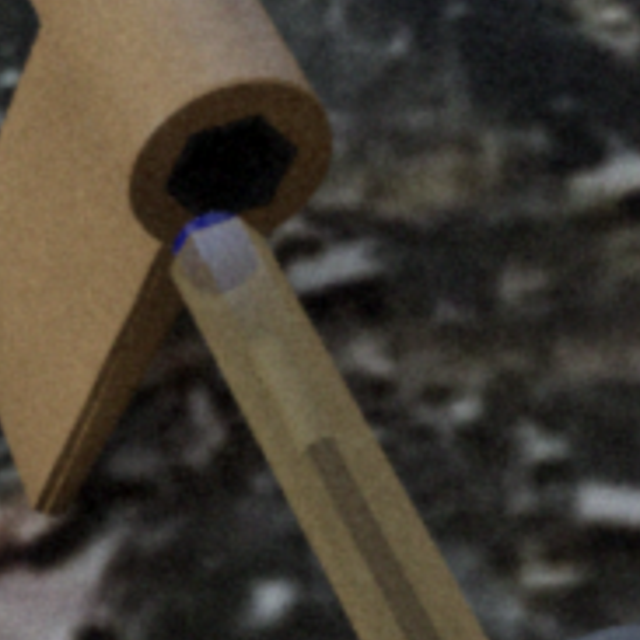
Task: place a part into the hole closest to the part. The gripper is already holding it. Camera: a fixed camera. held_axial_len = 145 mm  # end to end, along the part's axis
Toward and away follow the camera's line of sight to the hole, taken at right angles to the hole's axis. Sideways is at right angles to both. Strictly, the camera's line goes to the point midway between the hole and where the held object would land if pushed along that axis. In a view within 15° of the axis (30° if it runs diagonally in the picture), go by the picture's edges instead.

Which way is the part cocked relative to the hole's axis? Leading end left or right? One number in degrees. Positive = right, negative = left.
-1
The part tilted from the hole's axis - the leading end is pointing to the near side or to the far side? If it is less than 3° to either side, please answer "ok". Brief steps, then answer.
Leading end at (206, 234)
30 mm back along its center line: (367, 534)
If it were straight, that would be at (344, 509)
The difference has a component of 36.6 px to the far side
At about 8.77 px/mm, that's 36.6 / 8.77 = 4.2 mm
Its tail end leans asin(4.2 / 30) = 8° that way, so its leading end points to the near side
So: Near side
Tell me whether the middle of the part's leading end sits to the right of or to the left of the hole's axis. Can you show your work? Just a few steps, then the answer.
Leading end at (206, 234), hole at (231, 169)
Gap along the axis ≈ 6.8 mm
Pushed straight in, it lands at (179, 181)
Its miss has a component of 51.4 px left
Scale that way ≈ 12.63 px/mm
Offset = 51.4 / 12.63 = 4.1 mm
So: Left
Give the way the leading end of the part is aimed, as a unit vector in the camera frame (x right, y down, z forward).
[-0.28, -0.75, 0.60]
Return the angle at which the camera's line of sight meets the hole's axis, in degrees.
44
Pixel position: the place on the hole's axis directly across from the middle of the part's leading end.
(259, 222)
